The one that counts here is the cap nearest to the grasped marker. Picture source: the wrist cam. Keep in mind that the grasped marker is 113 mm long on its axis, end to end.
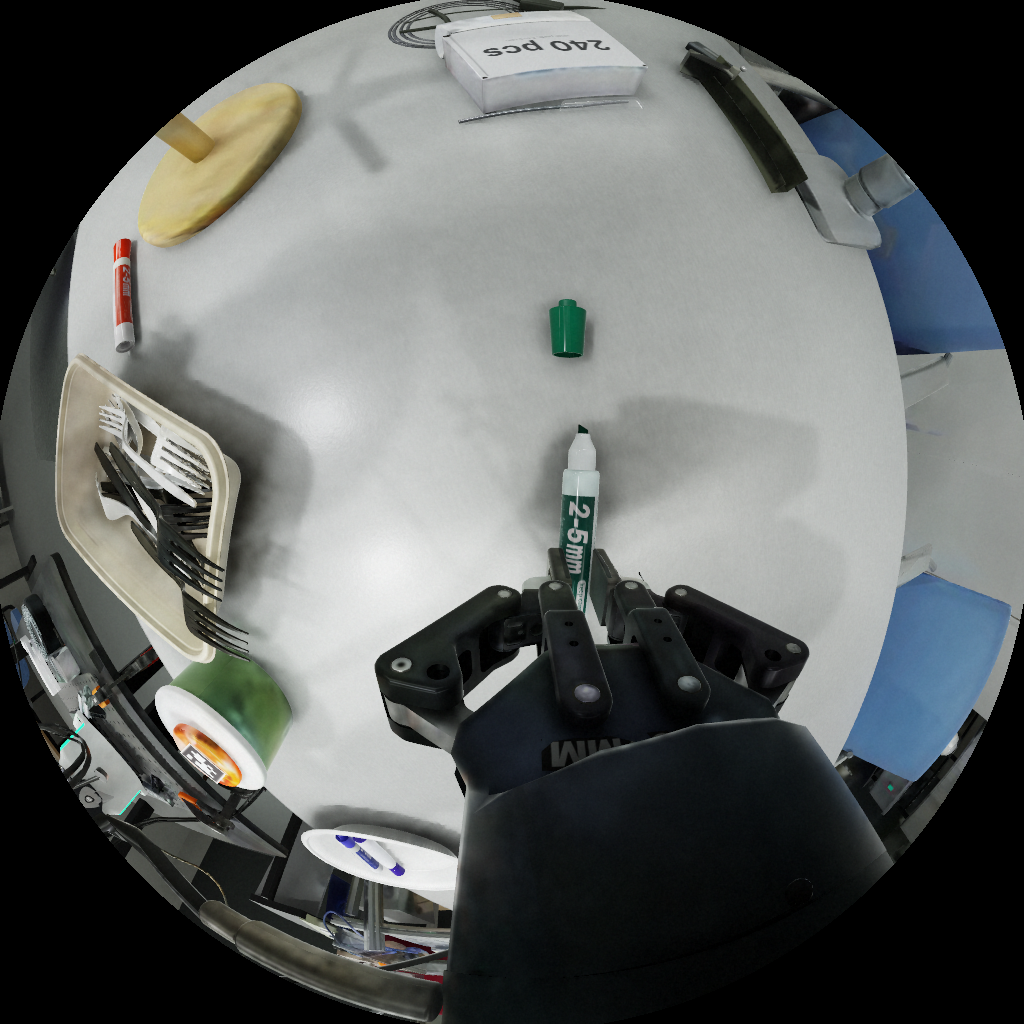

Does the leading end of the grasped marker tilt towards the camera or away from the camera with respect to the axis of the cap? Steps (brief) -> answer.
If it were straight, the grasped marker would be seen about 90° from end-on
It's seen about 83° from end-on
Its tail end leans 90 - 83 = 7° towards the camera, so its leading end points away from the camera
Final answer: away

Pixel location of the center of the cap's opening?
[567, 355]

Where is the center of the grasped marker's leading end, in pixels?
[581, 424]

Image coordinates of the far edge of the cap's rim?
[567, 357]

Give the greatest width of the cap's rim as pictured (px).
28 px

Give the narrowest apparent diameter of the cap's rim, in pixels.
5 px

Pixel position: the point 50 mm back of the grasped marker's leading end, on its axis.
[576, 529]

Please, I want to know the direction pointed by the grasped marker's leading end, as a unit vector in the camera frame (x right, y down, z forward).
[0.04, -0.99, -0.13]

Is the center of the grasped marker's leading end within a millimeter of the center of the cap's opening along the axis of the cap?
no

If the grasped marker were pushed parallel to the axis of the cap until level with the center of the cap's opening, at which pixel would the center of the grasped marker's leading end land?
[582, 353]

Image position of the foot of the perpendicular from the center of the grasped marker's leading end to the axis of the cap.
[566, 423]
